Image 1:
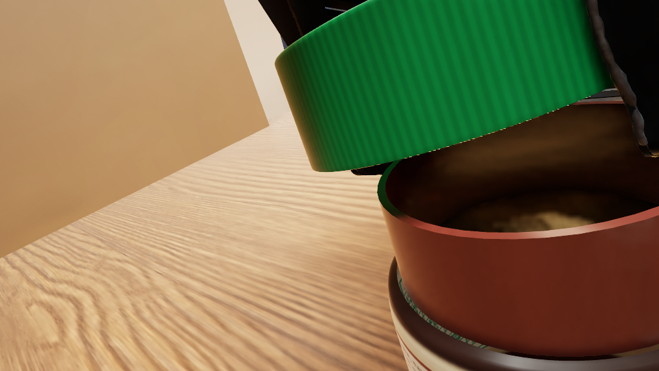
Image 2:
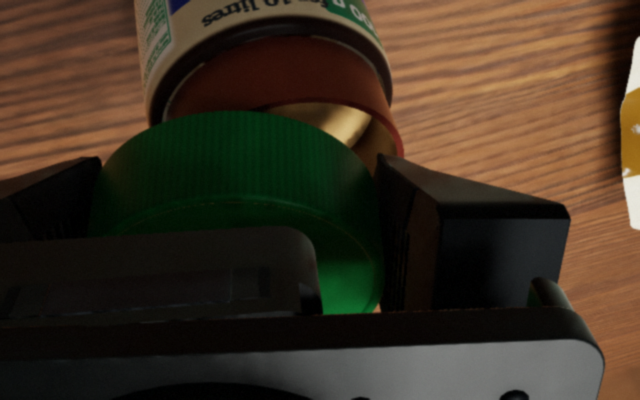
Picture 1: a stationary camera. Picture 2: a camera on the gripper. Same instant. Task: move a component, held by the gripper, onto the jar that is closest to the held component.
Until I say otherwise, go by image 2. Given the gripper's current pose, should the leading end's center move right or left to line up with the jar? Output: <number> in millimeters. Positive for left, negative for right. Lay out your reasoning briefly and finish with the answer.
Leading end at x=237, y=212, jar at x=291, y=181
Gap along the axis ≈ 8.1 mm
Pushed straight on, it lands at x=232, y=186
Its miss has a component of 58.9 px left
Scale that way ≈ 4.0 px/mm
Offset = 58.9 / 4.0 = 14.7 mm
=> -14.7
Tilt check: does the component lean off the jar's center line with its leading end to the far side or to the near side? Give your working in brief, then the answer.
If it were straight, the component would be seen about 54° from end-on
It's seen about 51° from end-on
Its tail end leans 54 - 51 = 3° to the near side, so its leading end points to the far side
=> far side
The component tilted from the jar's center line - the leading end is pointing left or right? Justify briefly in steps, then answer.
Leading end at x=237, y=212
10 mm back along its center line: x=237, y=245
If it were straight, that would be at x=244, y=246
The difference has a component of 6.9 px left
At about 4.29 px/mm, that's 6.9 / 4.29 = 1.6 mm
Its tail end leans asin(1.6 / 10) = 9° that way, so its leading end points right
=> right
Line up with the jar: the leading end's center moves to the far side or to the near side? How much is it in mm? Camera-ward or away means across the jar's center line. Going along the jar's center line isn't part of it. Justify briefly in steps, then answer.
Image 2: leading end at x=237, y=212, jar at x=291, y=181
Image 1: leading end at x=460, y=112, jar at x=529, y=154
Let g be the gap along the axis, d the offset away from image 2's camera, and s the offset to the right in image 2
s ≈ -14.7 mm
In image 2 it looks 4.0 mm out along the axis: 0.79 g + 0.61 d + 0.03 s = 4.0
In image 1 it looks 11.0 mm out along the axis: 0.93 g - 0.34 d - 0.17 s = 11.0
Solving: g = 8.0 mm, d = -3.1 mm
=> far side, 3.1 mm
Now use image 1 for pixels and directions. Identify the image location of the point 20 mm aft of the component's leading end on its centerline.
x=432, y=18
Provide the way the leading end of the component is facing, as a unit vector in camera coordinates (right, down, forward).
[0.35, 0.92, 0.18]
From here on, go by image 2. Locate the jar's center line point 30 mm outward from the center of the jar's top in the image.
x=317, y=281
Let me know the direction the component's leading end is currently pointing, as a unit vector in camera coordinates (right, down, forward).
[-0.06, -0.77, 0.64]
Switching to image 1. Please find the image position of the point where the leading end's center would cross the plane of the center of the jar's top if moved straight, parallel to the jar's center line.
x=467, y=147
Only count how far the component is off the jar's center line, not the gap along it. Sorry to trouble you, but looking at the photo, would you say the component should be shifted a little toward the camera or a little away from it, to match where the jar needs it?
toward
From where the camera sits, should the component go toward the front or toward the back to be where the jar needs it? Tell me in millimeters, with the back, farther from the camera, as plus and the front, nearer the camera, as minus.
-10.1 mm
